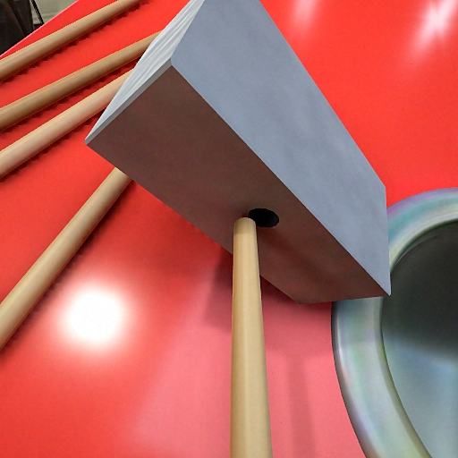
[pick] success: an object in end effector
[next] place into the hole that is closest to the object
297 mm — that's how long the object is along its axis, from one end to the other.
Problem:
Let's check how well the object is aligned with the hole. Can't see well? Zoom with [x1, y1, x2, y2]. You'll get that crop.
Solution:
[140, 150, 410, 420]
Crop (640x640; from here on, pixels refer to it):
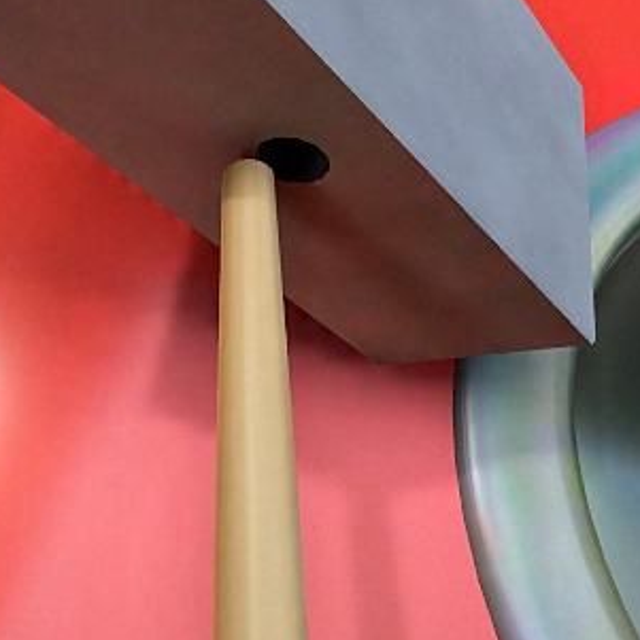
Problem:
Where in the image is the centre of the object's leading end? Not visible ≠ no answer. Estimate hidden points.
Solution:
(248, 170)
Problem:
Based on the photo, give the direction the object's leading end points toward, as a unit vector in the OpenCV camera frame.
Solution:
[0.01, -0.82, 0.57]
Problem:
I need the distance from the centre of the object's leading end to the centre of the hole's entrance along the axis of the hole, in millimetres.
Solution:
2.0
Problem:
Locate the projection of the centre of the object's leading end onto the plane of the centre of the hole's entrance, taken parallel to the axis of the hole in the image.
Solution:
(252, 151)
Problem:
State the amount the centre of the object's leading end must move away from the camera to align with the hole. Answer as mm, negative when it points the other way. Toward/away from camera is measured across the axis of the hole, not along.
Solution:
0.1
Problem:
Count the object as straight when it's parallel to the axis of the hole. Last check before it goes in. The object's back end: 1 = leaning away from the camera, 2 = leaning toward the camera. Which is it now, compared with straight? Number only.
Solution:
2
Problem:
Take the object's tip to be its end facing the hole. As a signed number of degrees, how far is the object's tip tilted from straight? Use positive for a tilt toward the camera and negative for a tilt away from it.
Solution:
-2°
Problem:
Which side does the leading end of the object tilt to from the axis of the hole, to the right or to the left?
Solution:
Left
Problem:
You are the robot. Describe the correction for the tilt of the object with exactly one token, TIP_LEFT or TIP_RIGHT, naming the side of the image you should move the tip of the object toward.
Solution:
TIP_RIGHT
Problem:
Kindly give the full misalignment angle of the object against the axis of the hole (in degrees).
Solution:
13
